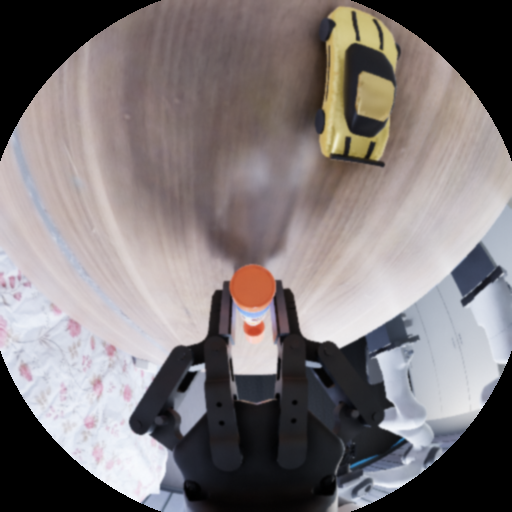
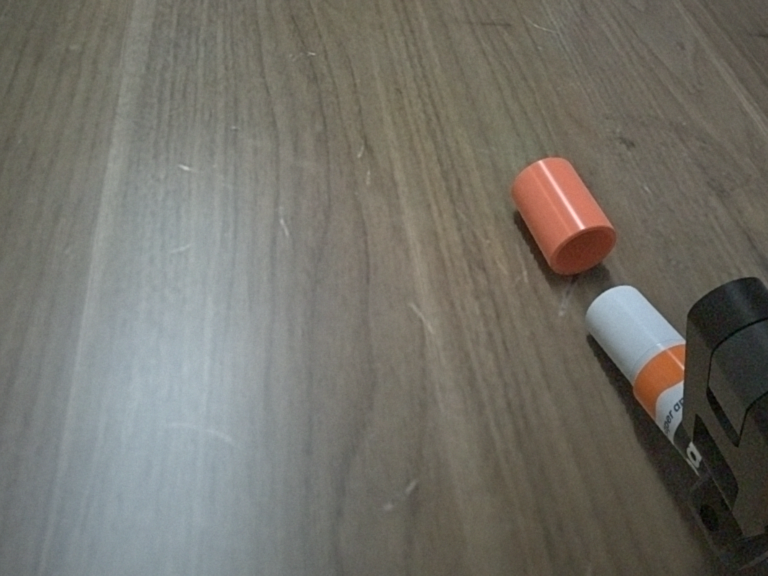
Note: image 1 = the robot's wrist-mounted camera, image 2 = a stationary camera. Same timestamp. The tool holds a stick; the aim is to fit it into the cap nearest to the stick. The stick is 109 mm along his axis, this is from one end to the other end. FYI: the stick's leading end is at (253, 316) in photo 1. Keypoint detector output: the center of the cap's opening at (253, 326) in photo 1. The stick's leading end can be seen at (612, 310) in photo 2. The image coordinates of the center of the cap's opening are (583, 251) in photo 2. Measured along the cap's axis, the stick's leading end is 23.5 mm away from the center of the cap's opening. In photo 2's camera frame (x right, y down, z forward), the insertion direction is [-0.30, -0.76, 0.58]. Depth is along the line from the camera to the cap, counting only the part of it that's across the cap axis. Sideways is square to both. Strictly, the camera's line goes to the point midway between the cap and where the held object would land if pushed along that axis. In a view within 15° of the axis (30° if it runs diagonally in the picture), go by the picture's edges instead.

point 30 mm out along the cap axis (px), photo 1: (253, 317)
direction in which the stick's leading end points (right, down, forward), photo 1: [-0.01, 0.45, 0.90]
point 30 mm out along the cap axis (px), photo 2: (625, 318)
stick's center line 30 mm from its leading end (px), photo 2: (665, 370)
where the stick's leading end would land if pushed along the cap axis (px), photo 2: (580, 258)
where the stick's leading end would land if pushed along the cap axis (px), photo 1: (253, 323)
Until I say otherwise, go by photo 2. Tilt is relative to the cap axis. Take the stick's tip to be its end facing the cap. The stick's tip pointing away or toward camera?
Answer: away
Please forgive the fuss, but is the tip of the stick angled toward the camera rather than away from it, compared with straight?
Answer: No
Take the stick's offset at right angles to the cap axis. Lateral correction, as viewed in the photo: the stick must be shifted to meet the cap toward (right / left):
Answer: Right
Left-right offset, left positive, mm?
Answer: 2 mm
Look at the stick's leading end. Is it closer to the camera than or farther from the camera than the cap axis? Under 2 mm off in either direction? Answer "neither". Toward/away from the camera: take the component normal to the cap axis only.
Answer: farther
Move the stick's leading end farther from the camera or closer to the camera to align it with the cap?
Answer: closer
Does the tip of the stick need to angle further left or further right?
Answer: Further right
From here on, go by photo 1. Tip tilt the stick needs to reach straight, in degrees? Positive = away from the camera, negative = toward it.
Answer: -14°
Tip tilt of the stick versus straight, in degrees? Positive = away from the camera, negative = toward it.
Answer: +14°
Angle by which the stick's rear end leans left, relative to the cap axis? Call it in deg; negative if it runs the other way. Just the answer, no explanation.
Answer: 0
